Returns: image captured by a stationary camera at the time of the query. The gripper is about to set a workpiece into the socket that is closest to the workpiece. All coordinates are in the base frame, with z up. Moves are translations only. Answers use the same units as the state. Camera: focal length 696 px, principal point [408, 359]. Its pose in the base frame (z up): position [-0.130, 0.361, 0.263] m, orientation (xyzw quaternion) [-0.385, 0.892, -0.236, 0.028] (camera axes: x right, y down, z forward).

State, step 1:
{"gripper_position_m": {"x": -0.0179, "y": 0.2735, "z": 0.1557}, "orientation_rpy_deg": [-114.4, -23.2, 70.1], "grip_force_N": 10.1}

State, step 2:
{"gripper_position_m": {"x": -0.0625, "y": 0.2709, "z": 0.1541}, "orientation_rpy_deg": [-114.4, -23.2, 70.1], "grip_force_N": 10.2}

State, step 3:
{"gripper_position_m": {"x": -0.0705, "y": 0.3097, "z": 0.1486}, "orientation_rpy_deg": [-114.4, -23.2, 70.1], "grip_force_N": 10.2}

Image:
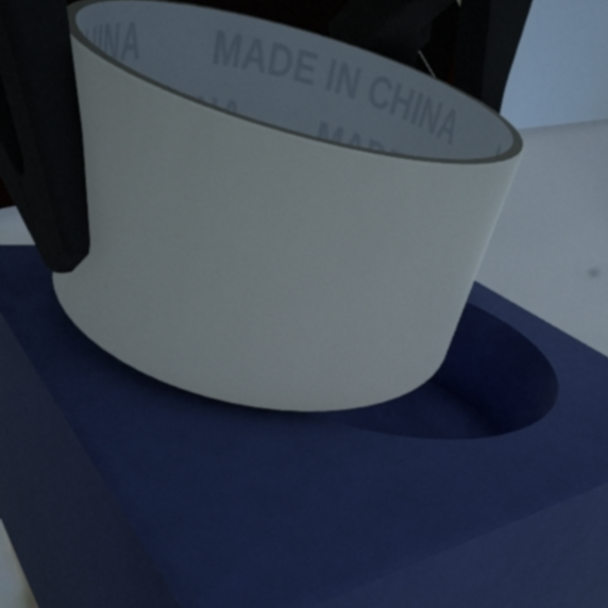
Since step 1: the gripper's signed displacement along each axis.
{"x": -0.0526, "y": 0.0362, "z": -0.0071}
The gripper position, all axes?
{"x": -0.0705, "y": 0.3097, "z": 0.1486}
